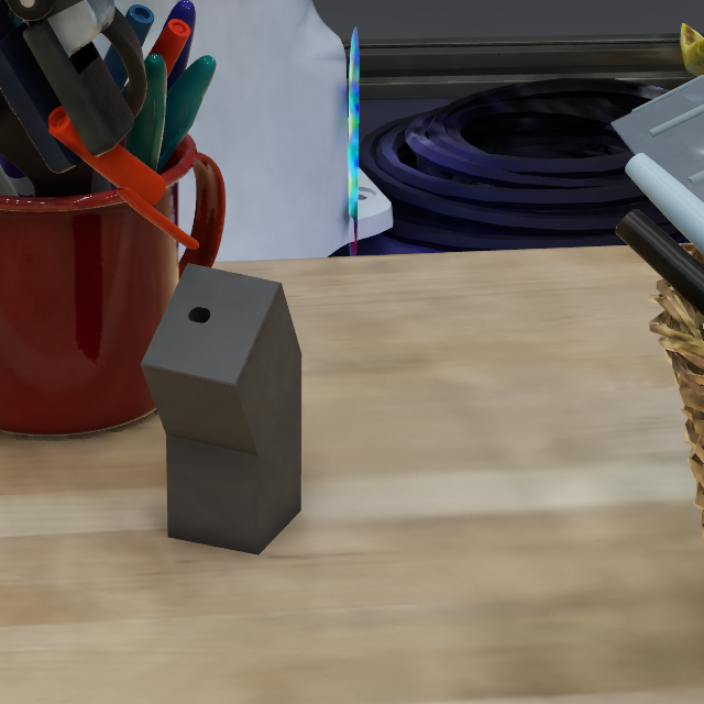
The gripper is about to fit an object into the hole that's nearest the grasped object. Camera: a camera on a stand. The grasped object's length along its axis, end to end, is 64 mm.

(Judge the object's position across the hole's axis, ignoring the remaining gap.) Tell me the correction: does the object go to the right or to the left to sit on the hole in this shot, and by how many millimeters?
To the left, 4.8 millimeters
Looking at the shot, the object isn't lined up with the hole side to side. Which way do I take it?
Left
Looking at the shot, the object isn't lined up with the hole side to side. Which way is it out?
Right
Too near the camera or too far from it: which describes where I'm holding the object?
Too far from it.
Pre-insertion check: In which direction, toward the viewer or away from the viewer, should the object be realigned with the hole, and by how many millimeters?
Toward the viewer, 5.9 mm
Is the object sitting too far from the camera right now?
Yes
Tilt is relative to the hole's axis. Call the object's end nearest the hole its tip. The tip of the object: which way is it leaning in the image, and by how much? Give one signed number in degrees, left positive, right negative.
-25°
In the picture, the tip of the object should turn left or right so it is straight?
left
